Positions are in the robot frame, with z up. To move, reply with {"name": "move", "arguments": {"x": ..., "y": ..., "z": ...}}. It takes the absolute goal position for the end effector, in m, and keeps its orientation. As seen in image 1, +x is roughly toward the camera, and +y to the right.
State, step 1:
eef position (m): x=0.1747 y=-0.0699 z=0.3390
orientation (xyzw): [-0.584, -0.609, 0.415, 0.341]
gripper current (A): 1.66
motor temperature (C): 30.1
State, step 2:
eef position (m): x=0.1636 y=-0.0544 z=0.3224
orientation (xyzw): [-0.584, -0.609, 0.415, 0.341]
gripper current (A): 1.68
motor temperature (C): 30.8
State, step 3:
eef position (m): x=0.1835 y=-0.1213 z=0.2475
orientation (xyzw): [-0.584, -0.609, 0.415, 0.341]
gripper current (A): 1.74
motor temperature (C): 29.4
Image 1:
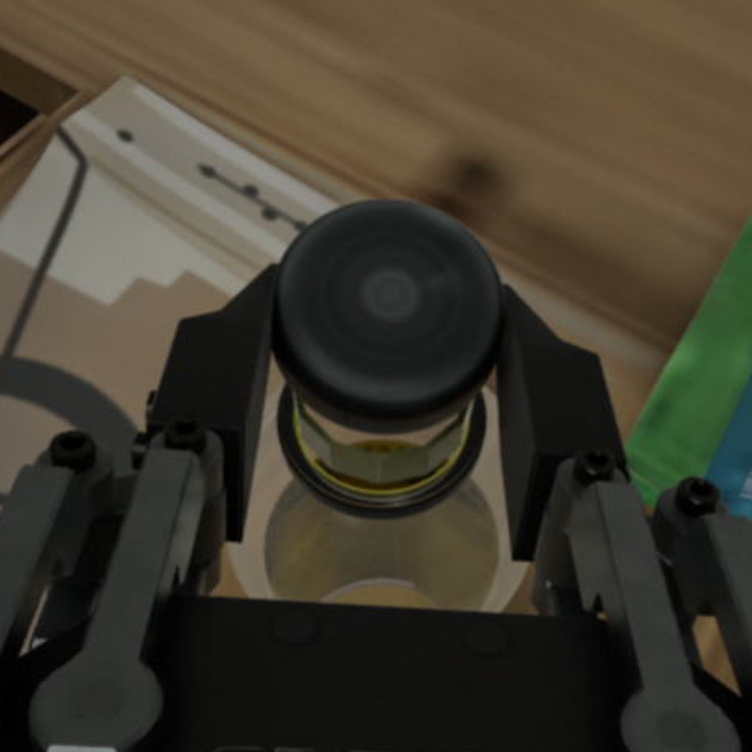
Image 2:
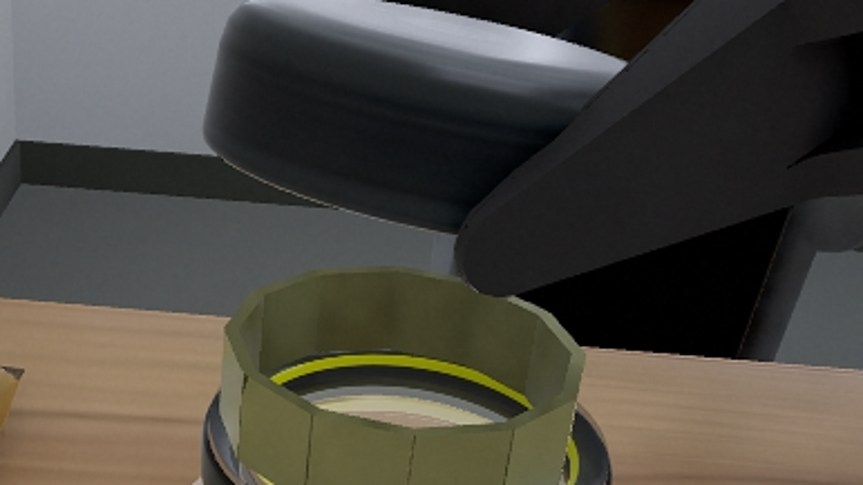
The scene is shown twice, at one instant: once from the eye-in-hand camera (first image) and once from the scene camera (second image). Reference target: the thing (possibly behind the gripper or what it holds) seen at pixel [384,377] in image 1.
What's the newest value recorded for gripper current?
1.74 A

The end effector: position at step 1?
x=0.1747 y=-0.0699 z=0.3390
